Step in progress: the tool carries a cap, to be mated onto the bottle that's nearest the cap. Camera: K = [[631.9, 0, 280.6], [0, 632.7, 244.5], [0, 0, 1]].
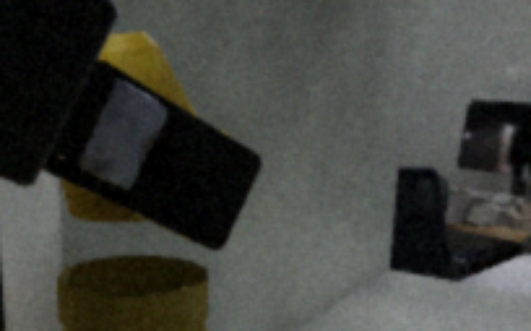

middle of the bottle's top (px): (135, 273)
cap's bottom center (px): (155, 196)
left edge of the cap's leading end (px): (69, 208)
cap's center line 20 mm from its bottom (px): (140, 107)
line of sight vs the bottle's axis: 74°
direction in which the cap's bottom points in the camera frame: [0.10, 0.94, 0.34]
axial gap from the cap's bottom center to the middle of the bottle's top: 16 mm
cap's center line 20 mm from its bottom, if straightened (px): (154, 106)
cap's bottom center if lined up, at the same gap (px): (134, 201)
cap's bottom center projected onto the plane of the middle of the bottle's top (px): (156, 264)
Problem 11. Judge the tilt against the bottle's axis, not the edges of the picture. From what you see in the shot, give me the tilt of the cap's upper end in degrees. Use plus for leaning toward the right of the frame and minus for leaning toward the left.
-9°
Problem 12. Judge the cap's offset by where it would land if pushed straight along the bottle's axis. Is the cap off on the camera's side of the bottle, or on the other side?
the other side
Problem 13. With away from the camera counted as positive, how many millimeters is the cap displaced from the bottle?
7 mm
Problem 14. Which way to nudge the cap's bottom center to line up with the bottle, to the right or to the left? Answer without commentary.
left
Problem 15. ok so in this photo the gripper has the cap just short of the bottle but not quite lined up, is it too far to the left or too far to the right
too far to the right
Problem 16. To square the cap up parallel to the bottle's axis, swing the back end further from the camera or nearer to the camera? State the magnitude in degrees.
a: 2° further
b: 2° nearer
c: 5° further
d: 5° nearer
c
